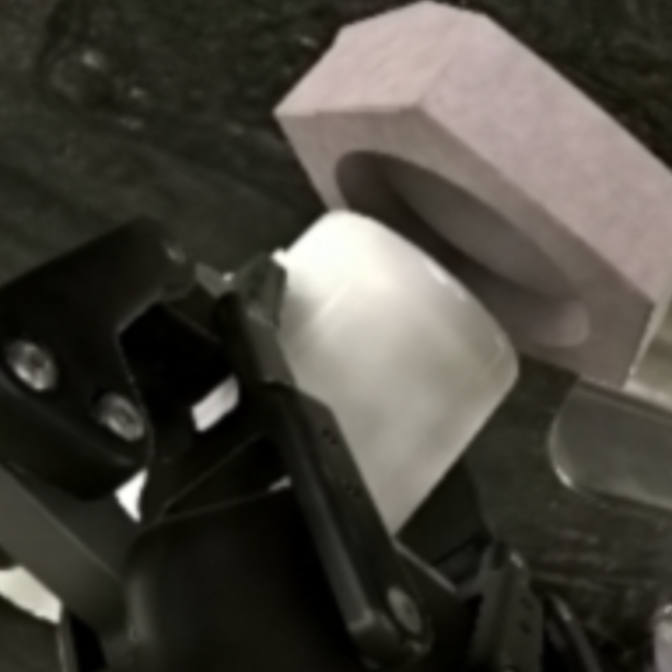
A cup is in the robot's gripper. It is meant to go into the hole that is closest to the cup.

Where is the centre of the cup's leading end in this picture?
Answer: (421, 296)
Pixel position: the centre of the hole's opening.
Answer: (455, 256)
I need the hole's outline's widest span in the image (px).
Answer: 304 px
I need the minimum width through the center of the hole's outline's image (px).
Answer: 101 px
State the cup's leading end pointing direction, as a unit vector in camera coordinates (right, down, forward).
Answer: [0.66, -0.71, 0.26]
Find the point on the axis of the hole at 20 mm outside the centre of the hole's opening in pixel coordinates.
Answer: (405, 326)
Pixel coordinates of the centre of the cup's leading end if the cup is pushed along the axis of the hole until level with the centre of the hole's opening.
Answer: (433, 279)
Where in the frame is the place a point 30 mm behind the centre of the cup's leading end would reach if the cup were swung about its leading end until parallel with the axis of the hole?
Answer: (353, 388)
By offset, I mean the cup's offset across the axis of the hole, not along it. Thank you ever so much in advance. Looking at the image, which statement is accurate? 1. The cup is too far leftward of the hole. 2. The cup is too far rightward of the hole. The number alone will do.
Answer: 1
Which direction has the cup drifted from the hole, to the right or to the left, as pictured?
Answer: It has drifted to the left.
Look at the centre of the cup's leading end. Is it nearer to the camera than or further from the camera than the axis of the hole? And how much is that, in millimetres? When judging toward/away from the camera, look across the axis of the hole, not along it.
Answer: Can't tell exactly from this view: probably between 21.0 mm further and 32.0 mm further. A closer look or another angle would help.
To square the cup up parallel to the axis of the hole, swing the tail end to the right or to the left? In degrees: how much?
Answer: right, 5°
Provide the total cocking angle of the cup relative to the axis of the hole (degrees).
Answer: 5°
